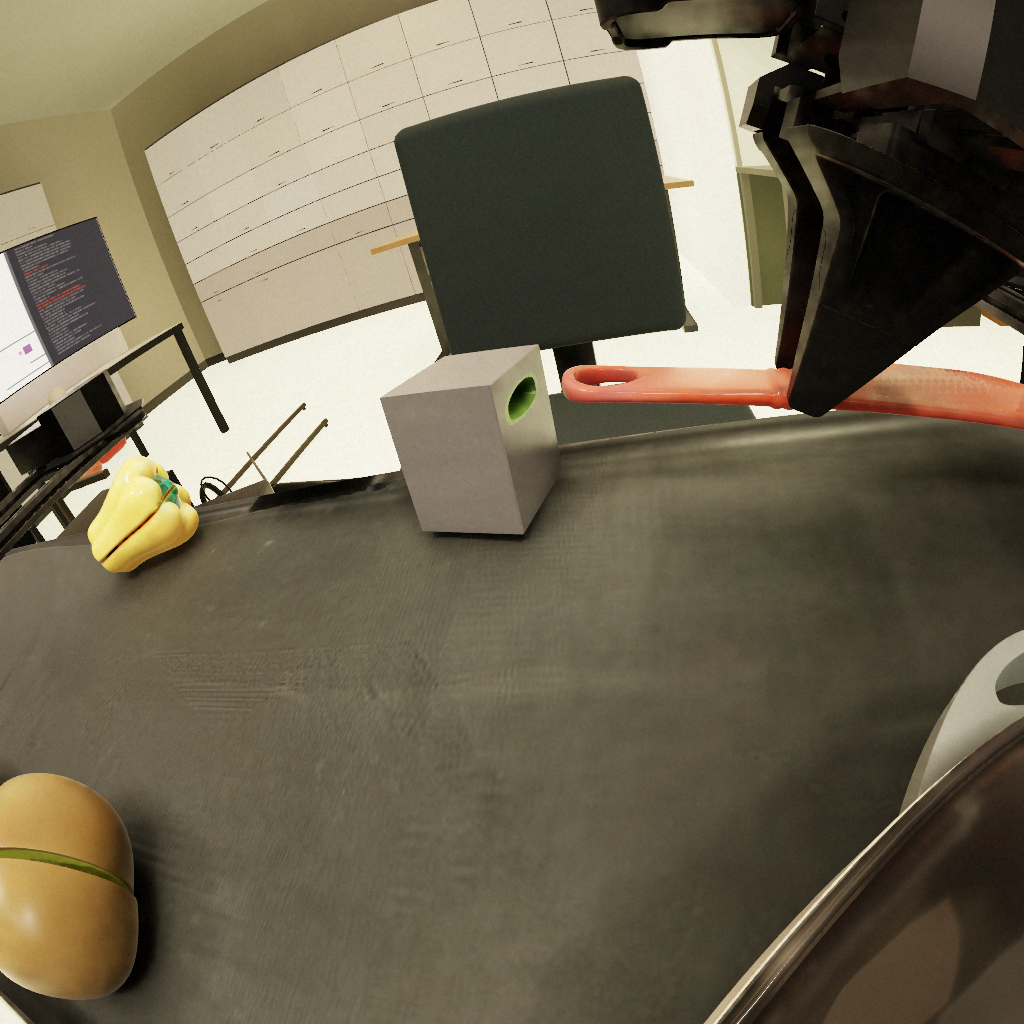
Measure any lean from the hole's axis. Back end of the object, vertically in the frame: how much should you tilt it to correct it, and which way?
2.6°, up

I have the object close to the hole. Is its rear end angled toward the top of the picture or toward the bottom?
Bottom

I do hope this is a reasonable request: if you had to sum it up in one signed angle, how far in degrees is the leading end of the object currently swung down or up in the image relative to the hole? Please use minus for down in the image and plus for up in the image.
+2.6°

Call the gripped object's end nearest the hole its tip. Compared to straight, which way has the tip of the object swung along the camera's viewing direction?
Toward the camera

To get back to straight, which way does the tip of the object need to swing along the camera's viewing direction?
Away from the camera

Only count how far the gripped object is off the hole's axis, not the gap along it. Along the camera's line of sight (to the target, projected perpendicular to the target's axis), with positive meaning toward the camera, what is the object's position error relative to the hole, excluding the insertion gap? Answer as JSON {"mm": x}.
{"mm": 1.6}

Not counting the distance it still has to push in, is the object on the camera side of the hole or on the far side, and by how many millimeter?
On the camera side, 1.6 mm.

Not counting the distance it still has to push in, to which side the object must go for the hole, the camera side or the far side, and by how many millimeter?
To the far side, 1.6 mm.

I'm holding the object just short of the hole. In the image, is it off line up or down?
up

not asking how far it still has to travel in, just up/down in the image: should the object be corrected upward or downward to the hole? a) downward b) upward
a

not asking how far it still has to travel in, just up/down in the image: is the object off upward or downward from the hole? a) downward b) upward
b
